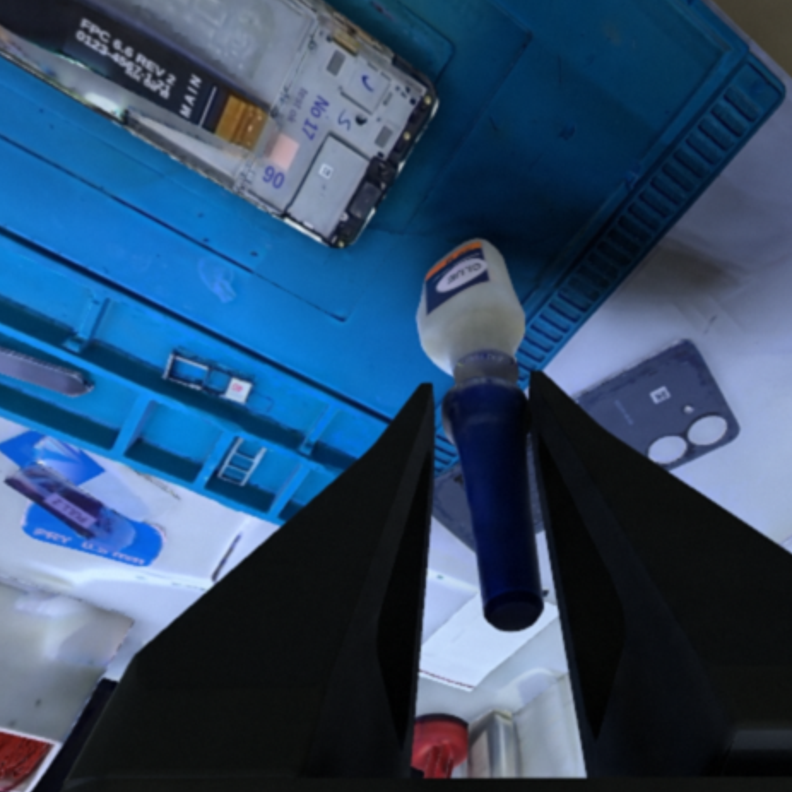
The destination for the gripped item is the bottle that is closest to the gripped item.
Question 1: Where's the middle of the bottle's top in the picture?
(486, 375)

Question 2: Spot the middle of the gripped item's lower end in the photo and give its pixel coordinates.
(484, 407)

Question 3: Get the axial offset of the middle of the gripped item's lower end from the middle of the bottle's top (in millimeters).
7 mm

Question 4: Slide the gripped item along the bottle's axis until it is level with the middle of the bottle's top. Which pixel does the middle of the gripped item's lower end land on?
(482, 390)

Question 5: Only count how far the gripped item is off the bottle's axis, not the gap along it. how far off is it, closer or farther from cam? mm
farther, 5 mm

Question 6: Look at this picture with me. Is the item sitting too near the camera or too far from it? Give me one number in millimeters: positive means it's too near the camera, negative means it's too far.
-5 mm

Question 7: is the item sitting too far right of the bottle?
no

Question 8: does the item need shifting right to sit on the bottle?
yes
